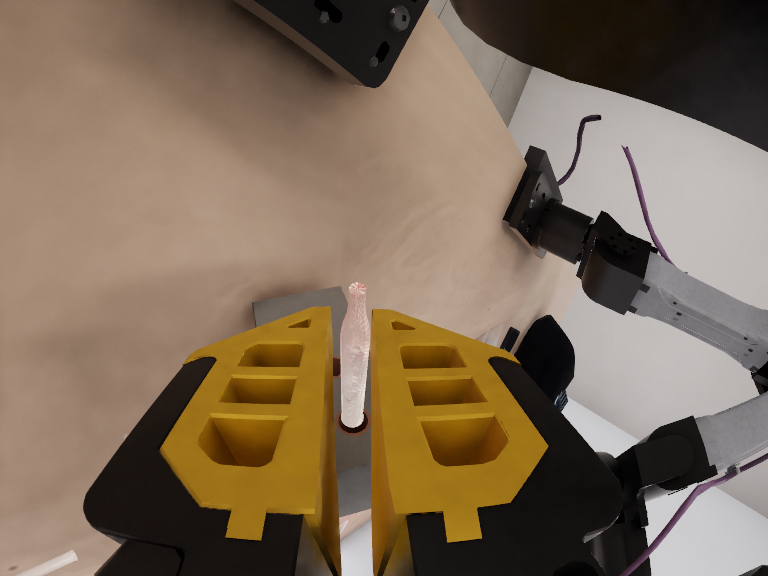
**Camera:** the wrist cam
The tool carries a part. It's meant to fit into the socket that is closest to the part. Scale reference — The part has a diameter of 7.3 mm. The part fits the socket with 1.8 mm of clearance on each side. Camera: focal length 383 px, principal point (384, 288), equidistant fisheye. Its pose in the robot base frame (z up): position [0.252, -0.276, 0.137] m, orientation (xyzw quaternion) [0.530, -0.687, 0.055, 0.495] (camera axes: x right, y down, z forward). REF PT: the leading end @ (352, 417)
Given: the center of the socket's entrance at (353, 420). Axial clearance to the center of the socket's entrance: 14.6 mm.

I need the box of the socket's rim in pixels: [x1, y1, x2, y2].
[338, 408, 368, 433]
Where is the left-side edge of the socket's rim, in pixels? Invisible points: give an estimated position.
(338, 420)
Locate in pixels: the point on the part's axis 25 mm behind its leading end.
(353, 381)
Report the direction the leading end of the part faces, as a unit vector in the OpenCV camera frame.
[-0.09, 0.67, 0.74]
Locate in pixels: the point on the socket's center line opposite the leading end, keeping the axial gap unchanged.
(352, 398)
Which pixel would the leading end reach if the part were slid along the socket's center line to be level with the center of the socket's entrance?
(352, 438)
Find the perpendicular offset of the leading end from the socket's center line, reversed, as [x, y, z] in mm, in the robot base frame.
[0.0, -5.5, -5.4]
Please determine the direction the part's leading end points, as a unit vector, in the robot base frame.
[-0.99, -0.09, -0.13]
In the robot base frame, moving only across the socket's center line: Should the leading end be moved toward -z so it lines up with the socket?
Yes
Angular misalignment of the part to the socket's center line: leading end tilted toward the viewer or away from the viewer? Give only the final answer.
Away
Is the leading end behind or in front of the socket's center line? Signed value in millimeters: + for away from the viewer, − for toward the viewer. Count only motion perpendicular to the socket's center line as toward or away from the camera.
-7.7
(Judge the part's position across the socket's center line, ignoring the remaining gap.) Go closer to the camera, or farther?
Farther.
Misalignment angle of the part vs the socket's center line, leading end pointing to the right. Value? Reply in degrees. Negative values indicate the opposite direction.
-1
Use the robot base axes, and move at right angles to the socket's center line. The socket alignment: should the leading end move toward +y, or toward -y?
-y
